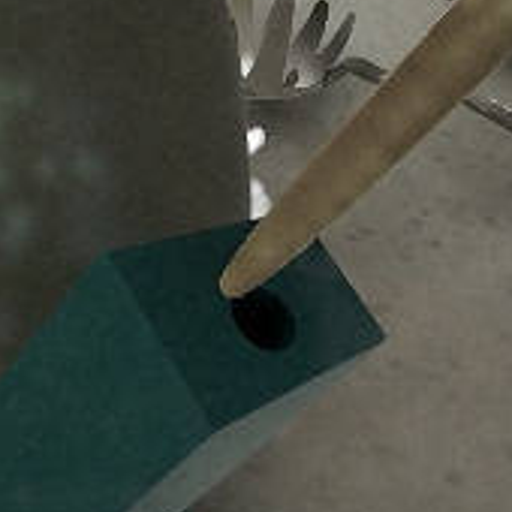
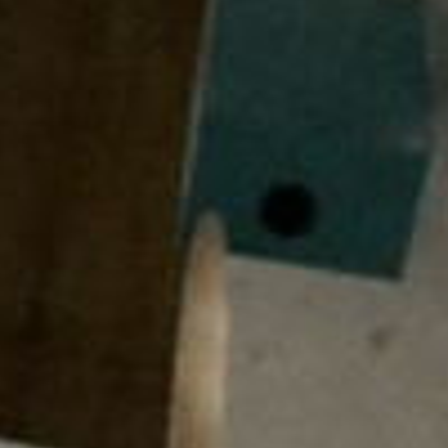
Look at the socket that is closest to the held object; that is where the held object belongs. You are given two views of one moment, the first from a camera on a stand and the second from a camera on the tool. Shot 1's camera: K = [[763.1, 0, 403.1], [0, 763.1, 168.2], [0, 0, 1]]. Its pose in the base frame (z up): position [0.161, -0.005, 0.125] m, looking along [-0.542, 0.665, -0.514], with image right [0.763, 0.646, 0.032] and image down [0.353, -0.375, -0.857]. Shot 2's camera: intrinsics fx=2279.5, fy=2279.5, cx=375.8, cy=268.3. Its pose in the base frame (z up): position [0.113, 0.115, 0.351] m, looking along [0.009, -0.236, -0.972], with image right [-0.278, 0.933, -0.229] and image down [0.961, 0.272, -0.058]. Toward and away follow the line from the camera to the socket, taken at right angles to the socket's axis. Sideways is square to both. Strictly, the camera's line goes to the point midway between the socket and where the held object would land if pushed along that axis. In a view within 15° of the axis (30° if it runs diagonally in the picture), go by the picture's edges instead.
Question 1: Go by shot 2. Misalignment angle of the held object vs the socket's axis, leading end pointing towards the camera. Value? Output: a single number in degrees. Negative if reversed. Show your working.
If it were straight, the held object would be seen about 31° from end-on
It's seen about 31° from end-on
Its back end leans 31 - 31 = 0°
Answer: 0
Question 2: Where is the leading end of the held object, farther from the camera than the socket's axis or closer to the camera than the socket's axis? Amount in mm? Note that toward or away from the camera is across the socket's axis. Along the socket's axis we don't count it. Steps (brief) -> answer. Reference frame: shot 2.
Shot 2: leading end at (210, 218), socket at (288, 210)
Shot 1: leading end at (227, 290), socket at (264, 317)
Let g be the gap along the axis, d the offset away from shot 2's camera, and s the offset to the right in shot 2
s ≈ -9.8 mm
In shot 2 it looks 1.3 mm out along the axis: 0.51 g + 0.86 d + 0.03 s = 1.3
In shot 1 it looks -0.6 mm out along the axis: 0.75 g - 0.11 d + 0.65 s = -0.6
Solving: g = 7.3 mm, d = -2.5 mm
Answer: 2.5 mm closer
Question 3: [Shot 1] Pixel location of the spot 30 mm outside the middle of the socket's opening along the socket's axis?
(454, 132)
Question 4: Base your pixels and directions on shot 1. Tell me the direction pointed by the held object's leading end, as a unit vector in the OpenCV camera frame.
[-0.65, 0.63, 0.43]
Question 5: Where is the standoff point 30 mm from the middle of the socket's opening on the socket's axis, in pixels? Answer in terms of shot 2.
(283, 342)
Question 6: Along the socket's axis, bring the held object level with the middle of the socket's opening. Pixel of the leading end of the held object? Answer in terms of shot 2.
(213, 189)
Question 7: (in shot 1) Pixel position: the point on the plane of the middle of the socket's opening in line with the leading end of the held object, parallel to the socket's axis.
(186, 333)
